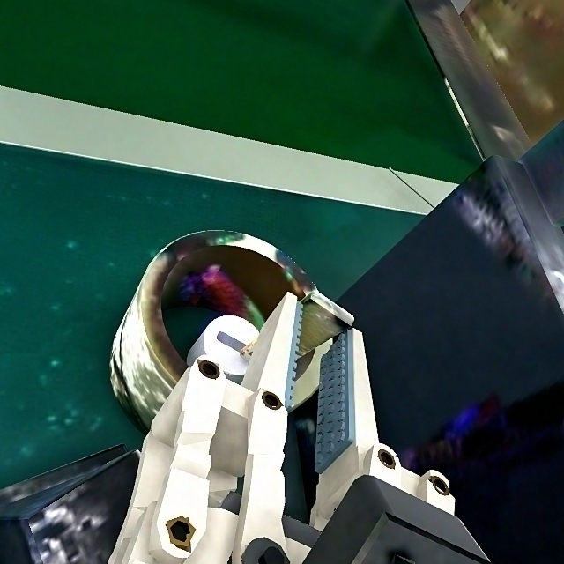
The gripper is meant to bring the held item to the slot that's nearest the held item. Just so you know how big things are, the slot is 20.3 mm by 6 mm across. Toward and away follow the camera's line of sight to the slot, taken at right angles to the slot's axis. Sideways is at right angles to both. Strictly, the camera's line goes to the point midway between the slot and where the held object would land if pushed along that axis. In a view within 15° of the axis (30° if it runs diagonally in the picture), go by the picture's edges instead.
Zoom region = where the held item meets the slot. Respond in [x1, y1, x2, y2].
[170, 260, 330, 420]
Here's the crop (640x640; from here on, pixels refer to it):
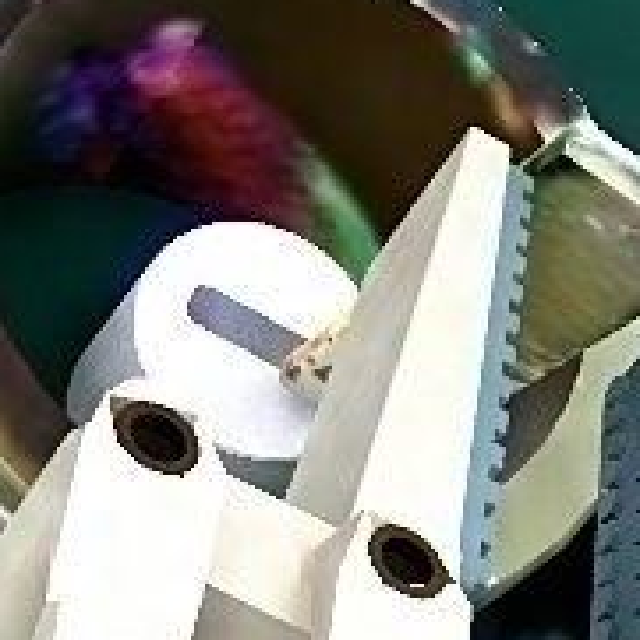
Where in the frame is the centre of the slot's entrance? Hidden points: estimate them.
(260, 336)
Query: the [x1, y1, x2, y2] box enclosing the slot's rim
[186, 285, 333, 387]
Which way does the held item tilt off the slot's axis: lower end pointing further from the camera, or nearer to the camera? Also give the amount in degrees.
9 deg further
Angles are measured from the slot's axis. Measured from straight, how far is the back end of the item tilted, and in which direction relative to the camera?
9°, toward the camera
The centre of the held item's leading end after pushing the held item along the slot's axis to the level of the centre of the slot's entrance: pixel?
(335, 418)
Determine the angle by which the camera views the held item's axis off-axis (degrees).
25
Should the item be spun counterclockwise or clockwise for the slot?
Counterclockwise
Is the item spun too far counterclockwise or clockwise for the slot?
Clockwise
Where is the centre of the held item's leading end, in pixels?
(345, 409)
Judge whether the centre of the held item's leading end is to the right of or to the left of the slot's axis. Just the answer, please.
Right
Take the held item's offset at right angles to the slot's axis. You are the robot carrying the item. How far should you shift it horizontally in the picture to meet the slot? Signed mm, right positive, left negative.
-13.8 mm
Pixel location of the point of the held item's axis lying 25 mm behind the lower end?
(422, 354)
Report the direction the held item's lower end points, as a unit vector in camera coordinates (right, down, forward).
[-0.39, 0.38, 0.84]
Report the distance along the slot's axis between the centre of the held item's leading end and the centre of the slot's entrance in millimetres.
2.9 mm
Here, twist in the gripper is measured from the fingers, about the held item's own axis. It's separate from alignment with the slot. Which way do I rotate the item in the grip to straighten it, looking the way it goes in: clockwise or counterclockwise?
counterclockwise
